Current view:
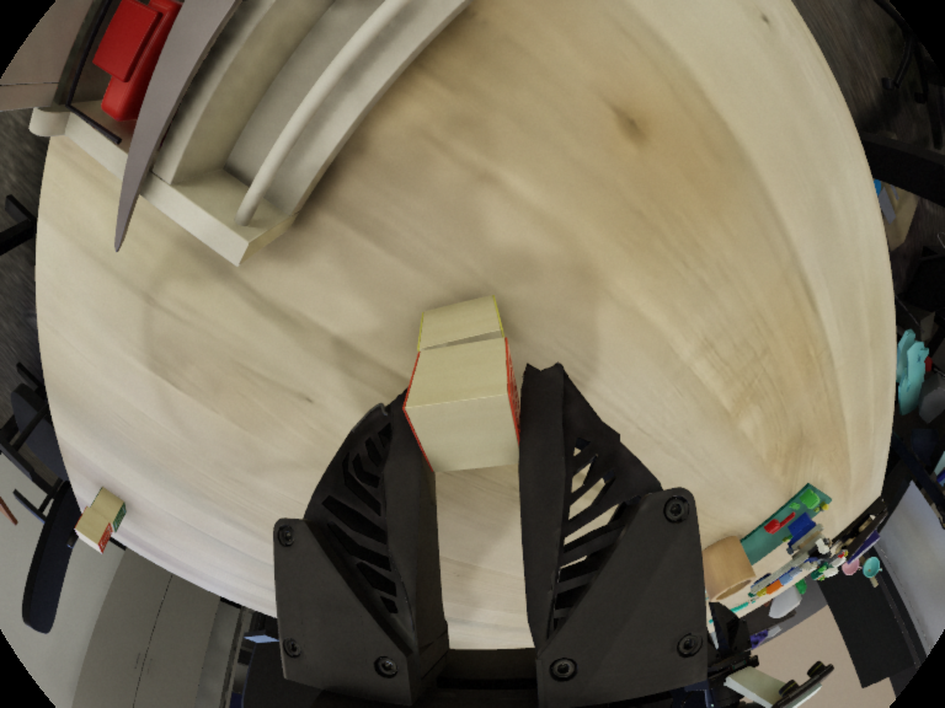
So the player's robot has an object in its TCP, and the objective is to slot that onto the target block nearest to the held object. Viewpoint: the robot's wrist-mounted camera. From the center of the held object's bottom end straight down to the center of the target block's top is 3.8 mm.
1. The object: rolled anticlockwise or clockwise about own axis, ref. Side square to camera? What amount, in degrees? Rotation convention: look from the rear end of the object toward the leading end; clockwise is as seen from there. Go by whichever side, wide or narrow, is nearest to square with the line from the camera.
Anticlockwise, 16°
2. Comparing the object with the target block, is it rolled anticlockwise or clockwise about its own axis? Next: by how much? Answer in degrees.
Clockwise, 1°
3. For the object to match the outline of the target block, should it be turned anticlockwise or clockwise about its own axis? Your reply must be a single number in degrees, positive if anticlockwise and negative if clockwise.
1
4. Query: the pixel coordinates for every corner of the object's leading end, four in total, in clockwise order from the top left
(418, 350), (507, 336), (519, 402), (441, 413)
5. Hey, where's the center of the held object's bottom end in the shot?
(471, 377)
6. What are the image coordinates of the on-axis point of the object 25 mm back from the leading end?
(467, 428)
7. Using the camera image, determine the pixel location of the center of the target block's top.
(469, 372)
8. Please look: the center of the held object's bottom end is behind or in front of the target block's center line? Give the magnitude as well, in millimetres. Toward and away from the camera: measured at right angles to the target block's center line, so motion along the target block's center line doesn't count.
0 mm
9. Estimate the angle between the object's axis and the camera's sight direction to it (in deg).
38°
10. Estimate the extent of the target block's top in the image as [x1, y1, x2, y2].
[416, 328, 517, 410]
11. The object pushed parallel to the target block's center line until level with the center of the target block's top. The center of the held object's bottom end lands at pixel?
(470, 371)
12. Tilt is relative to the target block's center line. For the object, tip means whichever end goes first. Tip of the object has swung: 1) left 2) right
2
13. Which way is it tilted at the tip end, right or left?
right
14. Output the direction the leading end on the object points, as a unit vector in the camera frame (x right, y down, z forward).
[0.04, -0.56, 0.83]
